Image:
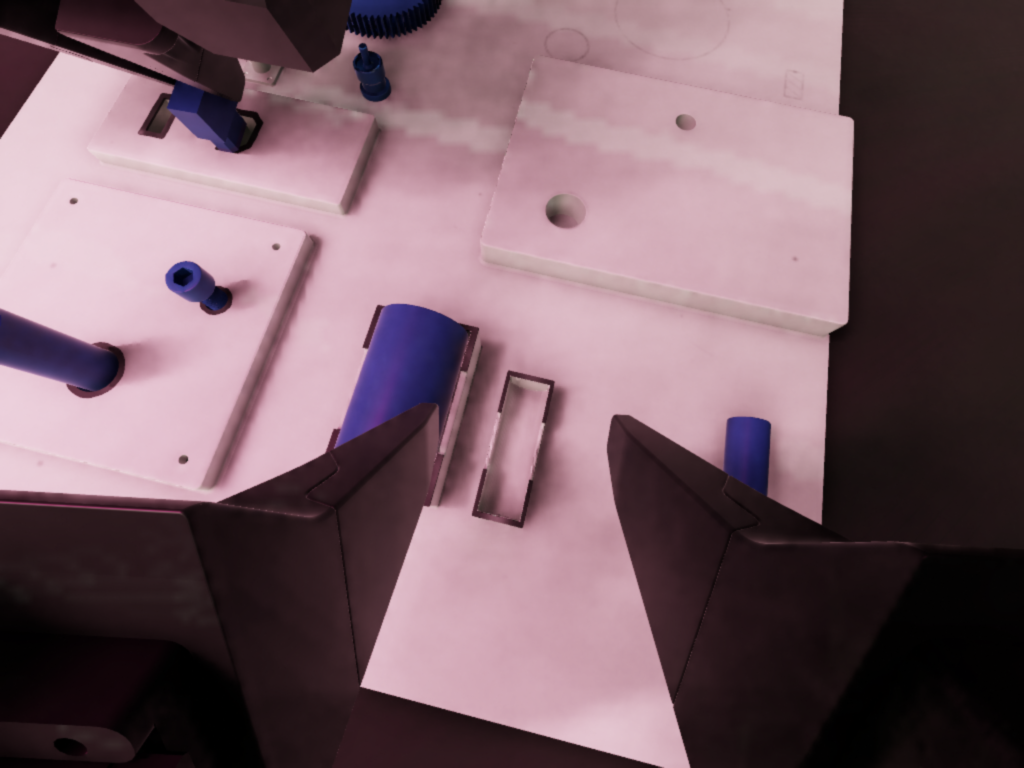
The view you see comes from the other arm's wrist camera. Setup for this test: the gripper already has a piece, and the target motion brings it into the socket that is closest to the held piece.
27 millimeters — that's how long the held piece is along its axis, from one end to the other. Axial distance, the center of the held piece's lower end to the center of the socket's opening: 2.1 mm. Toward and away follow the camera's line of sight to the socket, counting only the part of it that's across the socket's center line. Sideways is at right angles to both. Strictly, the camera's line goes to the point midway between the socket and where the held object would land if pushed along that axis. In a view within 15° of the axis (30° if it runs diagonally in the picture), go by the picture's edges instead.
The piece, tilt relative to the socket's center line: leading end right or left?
Right
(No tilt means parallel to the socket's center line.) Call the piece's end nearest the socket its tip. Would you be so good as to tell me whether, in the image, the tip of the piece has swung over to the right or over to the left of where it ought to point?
It has swung 6° over to the right.
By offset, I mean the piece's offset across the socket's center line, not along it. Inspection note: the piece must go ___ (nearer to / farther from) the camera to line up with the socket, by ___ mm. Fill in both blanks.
Farther from, 3 mm
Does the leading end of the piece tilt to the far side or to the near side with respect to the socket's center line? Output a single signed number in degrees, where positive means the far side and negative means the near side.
4
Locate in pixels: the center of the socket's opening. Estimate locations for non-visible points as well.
(241, 131)
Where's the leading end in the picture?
(234, 135)
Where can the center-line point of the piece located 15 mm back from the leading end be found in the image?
(210, 109)
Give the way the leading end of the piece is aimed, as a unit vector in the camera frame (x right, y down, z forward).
[0.02, 0.15, 0.99]
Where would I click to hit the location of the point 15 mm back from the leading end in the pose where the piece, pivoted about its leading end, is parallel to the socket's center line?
(212, 105)
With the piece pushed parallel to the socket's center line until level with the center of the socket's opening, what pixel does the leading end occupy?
(237, 139)
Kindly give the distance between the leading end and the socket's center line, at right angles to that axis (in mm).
4 mm
